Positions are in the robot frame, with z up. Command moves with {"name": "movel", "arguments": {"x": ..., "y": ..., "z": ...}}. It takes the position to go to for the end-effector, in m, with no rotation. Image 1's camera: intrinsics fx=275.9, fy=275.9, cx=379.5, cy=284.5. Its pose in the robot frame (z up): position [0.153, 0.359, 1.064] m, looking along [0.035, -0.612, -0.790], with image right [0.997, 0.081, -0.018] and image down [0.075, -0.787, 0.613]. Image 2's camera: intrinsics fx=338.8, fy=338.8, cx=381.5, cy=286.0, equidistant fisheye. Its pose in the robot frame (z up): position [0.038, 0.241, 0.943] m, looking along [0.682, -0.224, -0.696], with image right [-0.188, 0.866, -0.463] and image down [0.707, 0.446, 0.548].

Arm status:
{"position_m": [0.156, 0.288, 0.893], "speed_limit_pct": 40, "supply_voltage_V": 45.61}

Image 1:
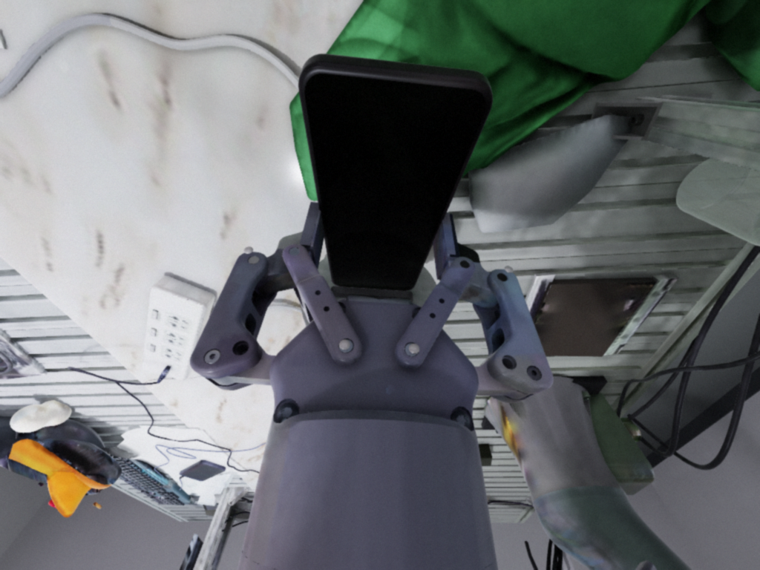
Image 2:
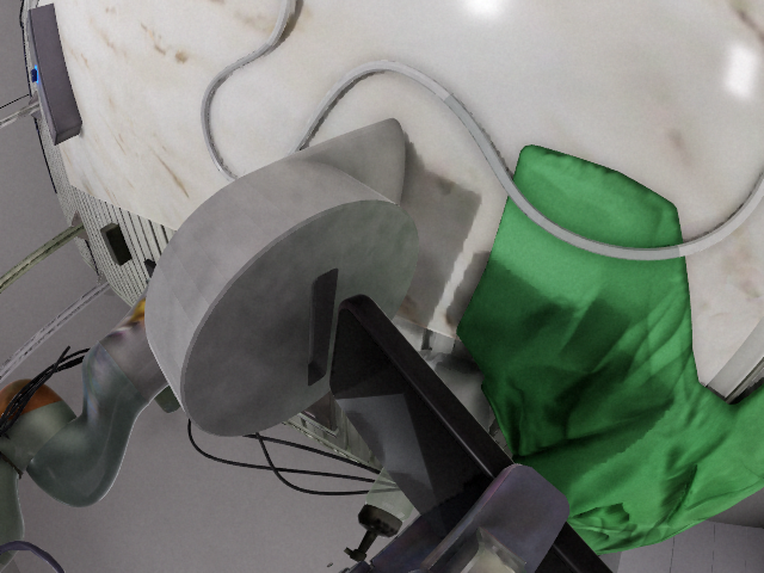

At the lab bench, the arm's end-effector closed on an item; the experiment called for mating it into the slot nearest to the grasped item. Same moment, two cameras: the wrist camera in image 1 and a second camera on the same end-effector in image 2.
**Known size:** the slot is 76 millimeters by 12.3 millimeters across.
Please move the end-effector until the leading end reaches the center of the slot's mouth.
{"name": "movel", "arguments": {"x": 0.156, "y": 0.279, "z": 0.895}}
